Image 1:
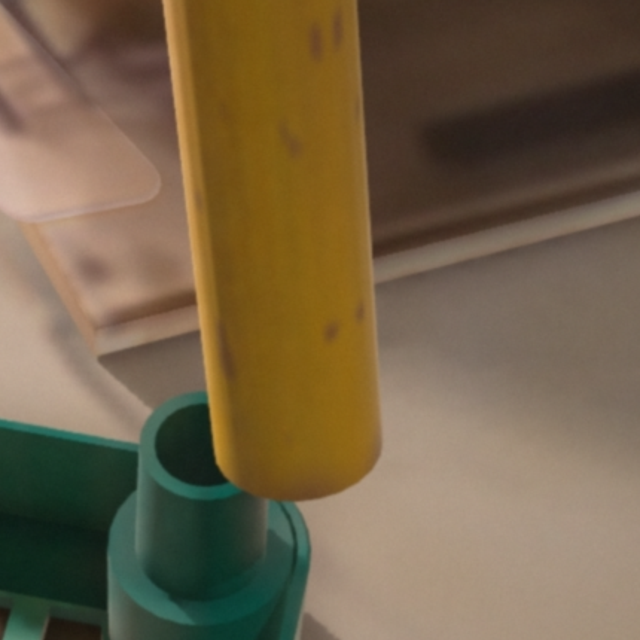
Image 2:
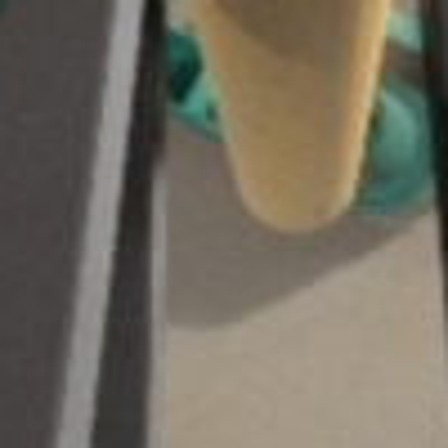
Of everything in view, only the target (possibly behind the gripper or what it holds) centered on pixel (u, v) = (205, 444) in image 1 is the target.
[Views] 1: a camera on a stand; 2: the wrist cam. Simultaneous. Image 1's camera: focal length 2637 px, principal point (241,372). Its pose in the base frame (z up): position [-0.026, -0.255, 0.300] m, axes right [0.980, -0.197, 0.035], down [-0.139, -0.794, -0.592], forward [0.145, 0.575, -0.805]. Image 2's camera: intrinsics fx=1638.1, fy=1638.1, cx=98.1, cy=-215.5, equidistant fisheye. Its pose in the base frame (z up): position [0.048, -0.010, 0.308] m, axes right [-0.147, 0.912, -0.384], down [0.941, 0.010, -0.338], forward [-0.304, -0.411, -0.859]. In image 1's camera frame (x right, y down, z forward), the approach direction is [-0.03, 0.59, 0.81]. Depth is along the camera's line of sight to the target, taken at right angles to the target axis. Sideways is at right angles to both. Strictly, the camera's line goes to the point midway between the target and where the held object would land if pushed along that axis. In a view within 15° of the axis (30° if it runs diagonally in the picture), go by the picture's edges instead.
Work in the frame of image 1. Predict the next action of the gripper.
Tilt the gripped object's rear end 7° to the right and 14° nearer to the camera, pivoting on its leading end. Move the gripped object 10.9 mm to the left and 2.4 mm further from the camera. Then slide it straight on.
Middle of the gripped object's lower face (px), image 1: (298,444)
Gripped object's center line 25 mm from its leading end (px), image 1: (283,273)
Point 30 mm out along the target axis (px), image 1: (211,287)
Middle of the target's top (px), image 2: (341,120)
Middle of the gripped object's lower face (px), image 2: (296,173)
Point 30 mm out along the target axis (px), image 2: (291,90)
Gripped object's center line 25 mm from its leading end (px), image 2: (295,147)
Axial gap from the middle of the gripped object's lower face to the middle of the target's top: 4.8 mm
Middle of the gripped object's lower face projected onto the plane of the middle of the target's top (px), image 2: (304,176)
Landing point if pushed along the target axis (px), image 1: (296,467)
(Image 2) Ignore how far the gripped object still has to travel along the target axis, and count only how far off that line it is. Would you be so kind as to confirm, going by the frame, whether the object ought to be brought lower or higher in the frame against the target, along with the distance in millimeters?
Higher, 11.1 mm
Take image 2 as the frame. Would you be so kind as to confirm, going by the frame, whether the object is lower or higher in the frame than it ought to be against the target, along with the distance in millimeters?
Lower, 11.1 mm
